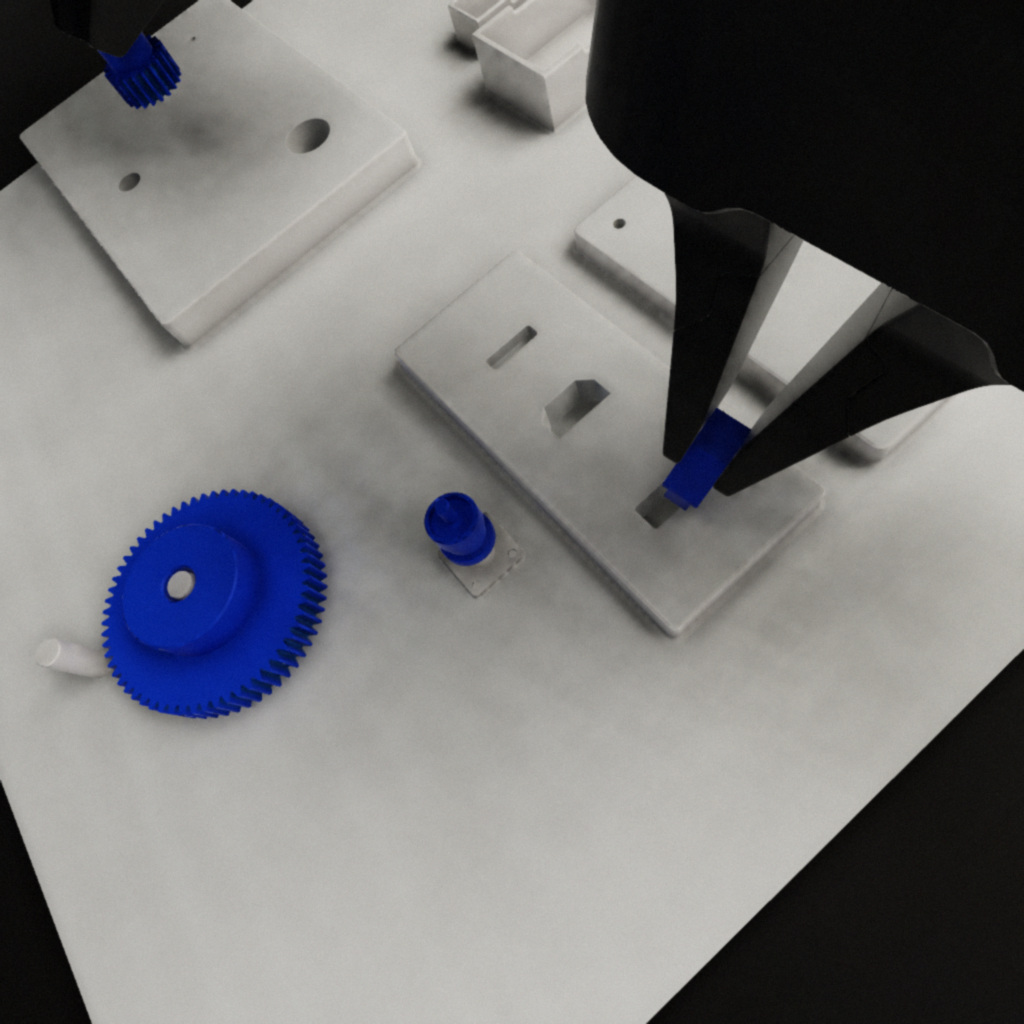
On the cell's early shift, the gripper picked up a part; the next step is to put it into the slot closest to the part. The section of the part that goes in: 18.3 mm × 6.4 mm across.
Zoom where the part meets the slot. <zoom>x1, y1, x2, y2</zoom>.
<zoom>580, 380, 770, 570</zoom>
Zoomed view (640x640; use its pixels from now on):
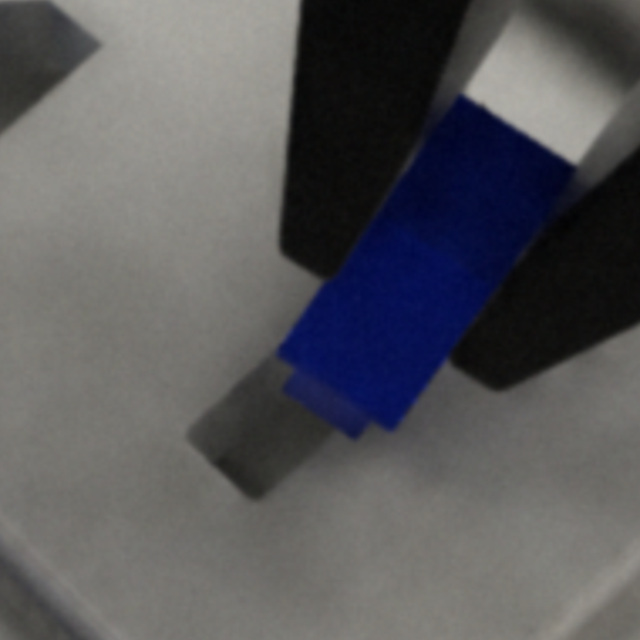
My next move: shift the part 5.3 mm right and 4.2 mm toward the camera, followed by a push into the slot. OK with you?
No. That move goes the wrong way. Swing the part's top 11° left and 7° away from the camera, pivoting on its bottom. Roll it 12° clockwise, as seen from its top. Move the part 5.3 mm left and 4.2 mm toward the camera. Then slide it straight in.
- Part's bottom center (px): (388, 317)
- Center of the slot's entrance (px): (314, 380)
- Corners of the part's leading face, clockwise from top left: (420, 196), (495, 245), (356, 441), (280, 390)
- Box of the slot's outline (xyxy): [179, 261, 449, 502]
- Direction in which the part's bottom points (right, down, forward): [0.05, 0.25, 0.97]
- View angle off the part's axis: 21°
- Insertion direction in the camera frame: [0.22, 0.38, 0.90]
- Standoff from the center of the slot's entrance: 1.6 mm
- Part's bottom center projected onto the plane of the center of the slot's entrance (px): (388, 327)
